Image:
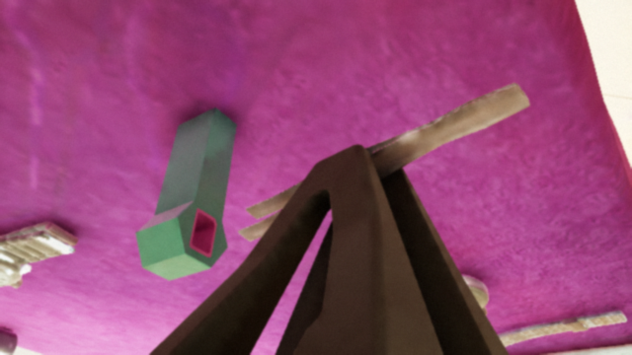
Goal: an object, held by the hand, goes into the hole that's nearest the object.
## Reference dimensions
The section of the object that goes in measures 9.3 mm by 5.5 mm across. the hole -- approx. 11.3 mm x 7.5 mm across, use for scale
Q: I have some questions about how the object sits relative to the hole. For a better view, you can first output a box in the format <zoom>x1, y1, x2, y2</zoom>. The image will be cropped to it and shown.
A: <zoom>170, 170, 330, 330</zoom>
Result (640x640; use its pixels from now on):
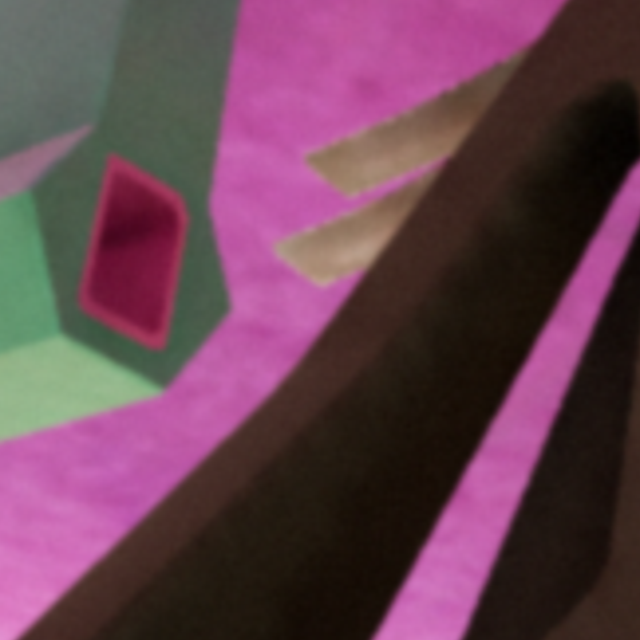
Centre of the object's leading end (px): [308, 222]
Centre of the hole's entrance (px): [136, 252]
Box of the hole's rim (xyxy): [86, 166, 183, 339]
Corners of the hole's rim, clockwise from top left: [113, 166], [183, 209], [159, 339], [86, 298]
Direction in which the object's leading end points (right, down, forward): [-0.76, 0.39, 0.52]
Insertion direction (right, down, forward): [-0.81, 0.29, 0.51]
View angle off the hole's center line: 47.1 deg
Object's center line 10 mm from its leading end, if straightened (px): [418, 185]
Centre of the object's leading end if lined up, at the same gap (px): [326, 187]
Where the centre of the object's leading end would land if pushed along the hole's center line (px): [115, 285]

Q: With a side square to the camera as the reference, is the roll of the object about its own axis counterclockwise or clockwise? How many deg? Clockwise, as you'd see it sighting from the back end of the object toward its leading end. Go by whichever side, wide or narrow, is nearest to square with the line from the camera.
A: Counterclockwise, 35.5 deg

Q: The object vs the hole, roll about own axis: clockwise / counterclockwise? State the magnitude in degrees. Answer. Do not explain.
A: Clockwise, 11.2 deg

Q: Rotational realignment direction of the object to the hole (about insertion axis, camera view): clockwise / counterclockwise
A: counterclockwise

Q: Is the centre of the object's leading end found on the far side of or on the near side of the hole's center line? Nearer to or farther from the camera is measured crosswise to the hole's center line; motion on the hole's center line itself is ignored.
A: Near side

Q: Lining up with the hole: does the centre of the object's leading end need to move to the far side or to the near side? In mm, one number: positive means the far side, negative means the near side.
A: 3

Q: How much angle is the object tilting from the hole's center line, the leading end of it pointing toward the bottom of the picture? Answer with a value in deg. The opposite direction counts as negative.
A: 6.0
